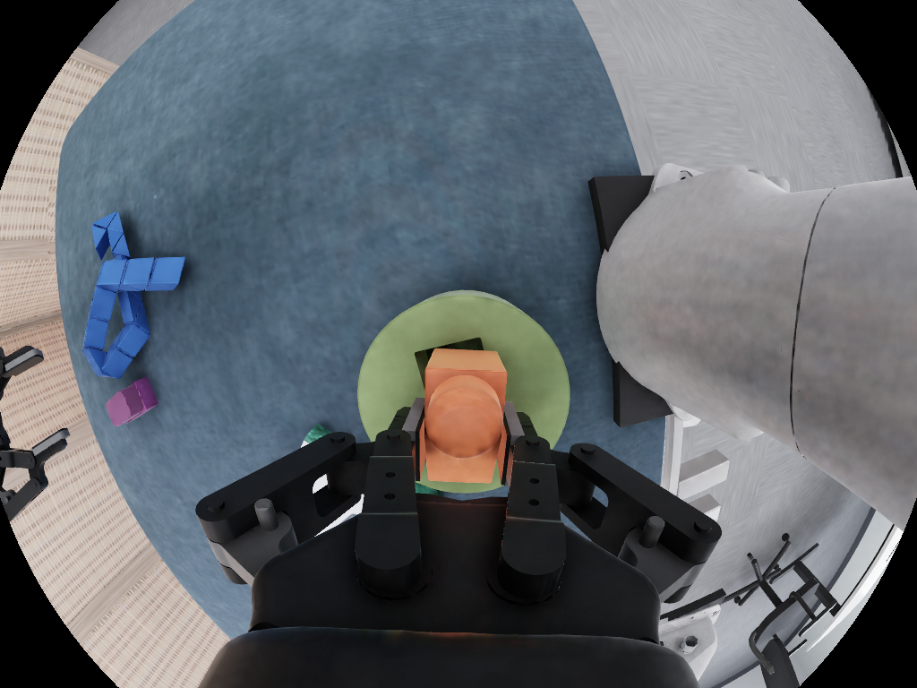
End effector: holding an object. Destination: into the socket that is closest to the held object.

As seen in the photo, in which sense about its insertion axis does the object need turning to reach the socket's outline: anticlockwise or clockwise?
anticlockwise
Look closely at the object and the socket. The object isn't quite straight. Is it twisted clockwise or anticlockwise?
clockwise
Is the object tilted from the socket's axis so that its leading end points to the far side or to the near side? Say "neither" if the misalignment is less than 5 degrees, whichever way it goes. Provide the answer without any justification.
neither
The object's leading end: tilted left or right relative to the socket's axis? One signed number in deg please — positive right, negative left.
0
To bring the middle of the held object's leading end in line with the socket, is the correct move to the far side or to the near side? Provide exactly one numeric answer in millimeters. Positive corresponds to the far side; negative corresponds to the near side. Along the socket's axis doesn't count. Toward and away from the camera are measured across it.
-2.0
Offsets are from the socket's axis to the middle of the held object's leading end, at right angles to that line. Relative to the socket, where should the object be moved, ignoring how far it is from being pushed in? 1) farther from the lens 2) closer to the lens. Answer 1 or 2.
2
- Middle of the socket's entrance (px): [462, 406]
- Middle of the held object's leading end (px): [463, 410]
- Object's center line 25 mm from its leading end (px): [462, 431]
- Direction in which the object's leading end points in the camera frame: [0.03, -0.19, 0.98]
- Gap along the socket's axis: 1.4 mm
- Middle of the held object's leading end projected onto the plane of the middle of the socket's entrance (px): [463, 409]
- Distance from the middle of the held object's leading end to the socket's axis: 2.0 mm
